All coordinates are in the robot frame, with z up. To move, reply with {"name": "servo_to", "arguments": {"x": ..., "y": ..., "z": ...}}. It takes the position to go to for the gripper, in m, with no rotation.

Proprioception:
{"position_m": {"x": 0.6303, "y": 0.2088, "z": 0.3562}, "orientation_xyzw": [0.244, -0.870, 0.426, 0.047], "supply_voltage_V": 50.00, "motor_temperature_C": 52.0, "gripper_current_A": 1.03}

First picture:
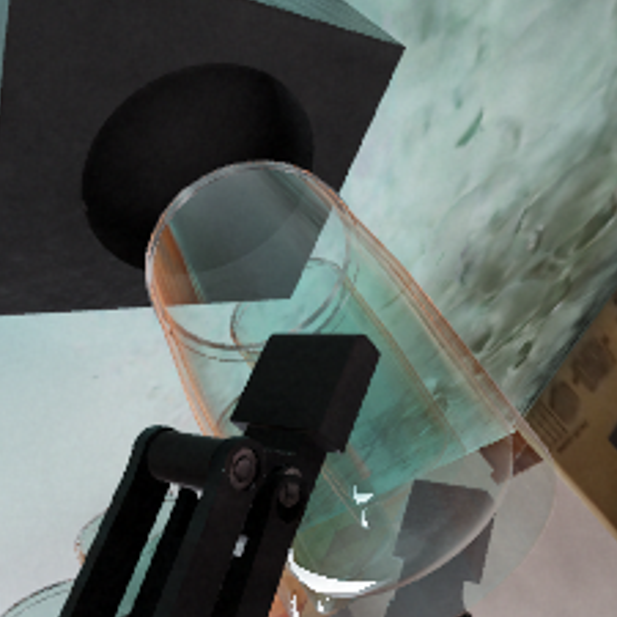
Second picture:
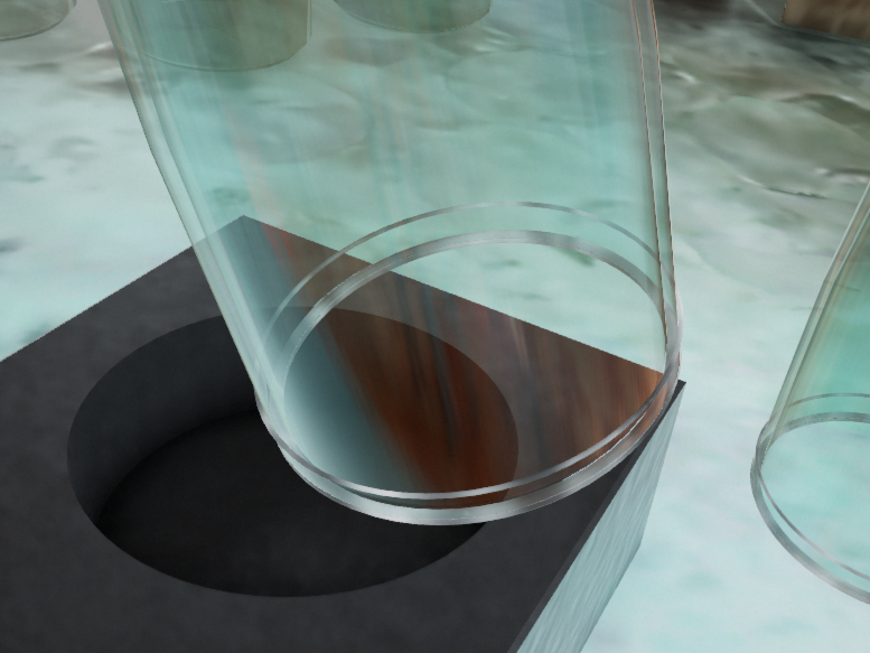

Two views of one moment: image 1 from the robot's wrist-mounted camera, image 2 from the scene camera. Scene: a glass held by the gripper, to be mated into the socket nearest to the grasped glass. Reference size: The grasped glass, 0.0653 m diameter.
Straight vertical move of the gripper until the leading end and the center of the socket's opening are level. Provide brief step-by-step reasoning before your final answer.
Now at {"x": 0.6303, "y": 0.2088, "z": 0.3562}
Move by {"x": 0.0000, "y": 0.0000, "z": -0.0112}
x: 0.6303 + 0.0000 = 0.6303
y: 0.2088 + 0.0000 = 0.2088
z: 0.3562 - 0.0112 = 0.3450
=> {"name": "servo_to", "arguments": {"x": 0.6303, "y": 0.2088, "z": 0.3450}}
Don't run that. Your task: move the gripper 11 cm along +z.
{"name": "servo_to", "arguments": {"x": 0.6303, "y": 0.2088, "z": 0.4662}}
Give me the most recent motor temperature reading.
52.0 C
